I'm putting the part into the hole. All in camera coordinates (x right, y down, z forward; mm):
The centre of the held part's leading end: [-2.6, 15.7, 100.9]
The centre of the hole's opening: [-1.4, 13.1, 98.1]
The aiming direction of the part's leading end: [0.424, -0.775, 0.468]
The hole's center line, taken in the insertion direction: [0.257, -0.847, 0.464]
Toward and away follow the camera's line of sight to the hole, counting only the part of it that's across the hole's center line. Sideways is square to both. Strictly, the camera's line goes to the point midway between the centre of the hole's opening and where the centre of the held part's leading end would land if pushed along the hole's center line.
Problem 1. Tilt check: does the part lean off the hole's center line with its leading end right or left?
right

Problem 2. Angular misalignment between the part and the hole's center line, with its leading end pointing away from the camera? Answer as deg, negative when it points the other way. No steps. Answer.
1

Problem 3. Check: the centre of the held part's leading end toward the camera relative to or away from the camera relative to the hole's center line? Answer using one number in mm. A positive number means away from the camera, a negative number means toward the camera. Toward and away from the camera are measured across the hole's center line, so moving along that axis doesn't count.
3.8

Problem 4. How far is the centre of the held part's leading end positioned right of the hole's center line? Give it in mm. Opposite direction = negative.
-0.5
